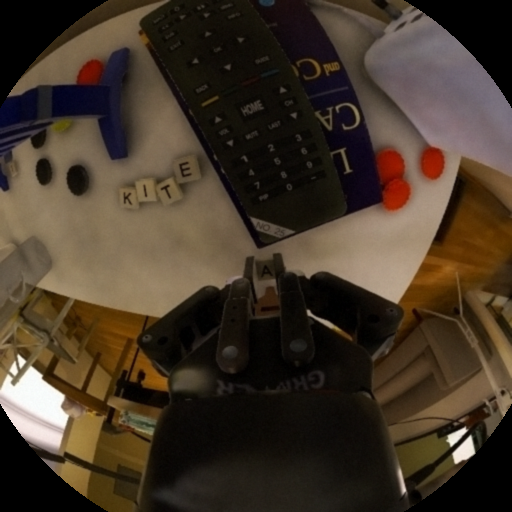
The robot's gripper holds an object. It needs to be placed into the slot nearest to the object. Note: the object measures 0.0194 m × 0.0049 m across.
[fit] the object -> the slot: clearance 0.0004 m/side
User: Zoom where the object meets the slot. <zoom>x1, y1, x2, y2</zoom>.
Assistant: <zoom>240, 240, 340, 340</zoom>
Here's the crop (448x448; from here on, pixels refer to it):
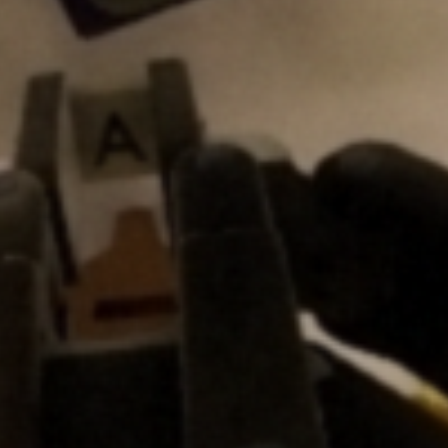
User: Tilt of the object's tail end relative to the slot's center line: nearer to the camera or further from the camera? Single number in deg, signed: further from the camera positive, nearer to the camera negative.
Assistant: 7.5
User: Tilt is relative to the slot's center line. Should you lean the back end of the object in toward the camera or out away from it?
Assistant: toward
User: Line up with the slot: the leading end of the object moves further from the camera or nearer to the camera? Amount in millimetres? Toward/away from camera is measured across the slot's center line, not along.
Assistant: Nearer, 4 mm
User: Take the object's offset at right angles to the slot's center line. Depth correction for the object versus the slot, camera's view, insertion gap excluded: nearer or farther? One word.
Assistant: nearer
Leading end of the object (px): (122, 174)
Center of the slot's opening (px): (140, 307)
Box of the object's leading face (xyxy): [72, 162, 173, 187]
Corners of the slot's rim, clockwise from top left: (92, 301), (186, 292), (189, 312), (92, 321)
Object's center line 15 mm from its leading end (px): (112, 106)
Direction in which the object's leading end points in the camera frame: [0.15, 0.88, 0.45]
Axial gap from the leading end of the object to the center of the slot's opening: 34 mm
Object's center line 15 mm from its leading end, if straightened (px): (114, 112)
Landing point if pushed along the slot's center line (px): (138, 291)
